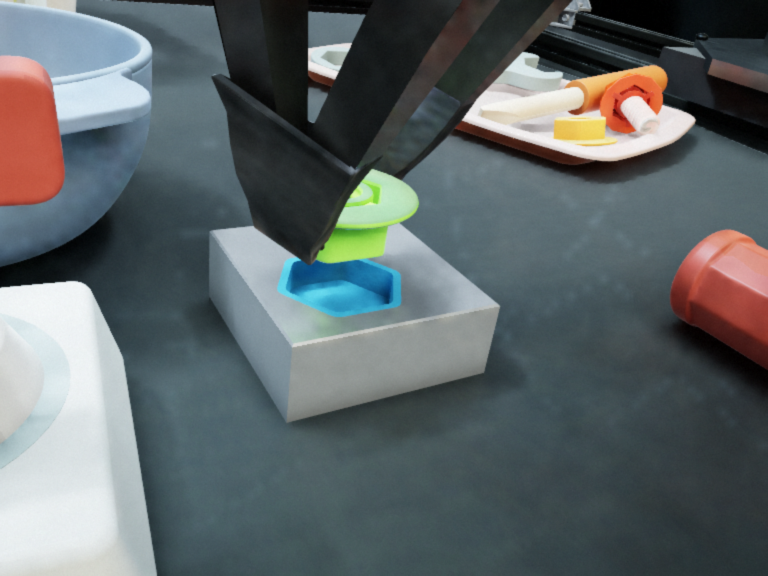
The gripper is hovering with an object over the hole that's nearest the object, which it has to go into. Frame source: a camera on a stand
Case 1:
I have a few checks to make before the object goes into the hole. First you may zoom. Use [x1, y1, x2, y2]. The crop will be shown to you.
[180, 160, 460, 440]
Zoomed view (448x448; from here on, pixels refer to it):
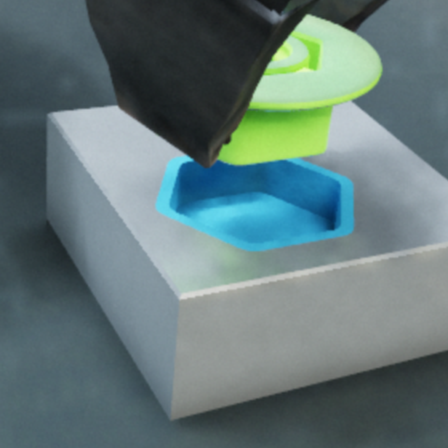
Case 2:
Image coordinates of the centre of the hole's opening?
(258, 194)
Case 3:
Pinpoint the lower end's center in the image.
(242, 124)
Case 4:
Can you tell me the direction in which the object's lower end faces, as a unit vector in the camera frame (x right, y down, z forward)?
[-0.12, 0.87, 0.47]
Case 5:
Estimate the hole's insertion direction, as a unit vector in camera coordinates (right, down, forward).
[-0.13, 0.87, 0.48]
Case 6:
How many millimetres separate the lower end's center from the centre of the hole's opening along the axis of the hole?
11 mm
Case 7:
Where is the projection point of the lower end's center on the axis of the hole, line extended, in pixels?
(265, 125)
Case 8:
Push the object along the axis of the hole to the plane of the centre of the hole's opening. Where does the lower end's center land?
(236, 194)
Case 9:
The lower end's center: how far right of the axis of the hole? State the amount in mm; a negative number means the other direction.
-3
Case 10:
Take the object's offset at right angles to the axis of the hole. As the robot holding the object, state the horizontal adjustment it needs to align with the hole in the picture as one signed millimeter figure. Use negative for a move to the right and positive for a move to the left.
-3 mm
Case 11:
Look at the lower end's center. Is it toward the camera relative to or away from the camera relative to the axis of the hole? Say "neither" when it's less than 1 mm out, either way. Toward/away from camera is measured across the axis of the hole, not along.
neither
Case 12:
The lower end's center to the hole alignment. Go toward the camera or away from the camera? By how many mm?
Away, 1 mm
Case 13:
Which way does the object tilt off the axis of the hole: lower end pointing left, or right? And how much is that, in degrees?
0°
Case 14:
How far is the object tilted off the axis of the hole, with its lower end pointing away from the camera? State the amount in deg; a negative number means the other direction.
-1
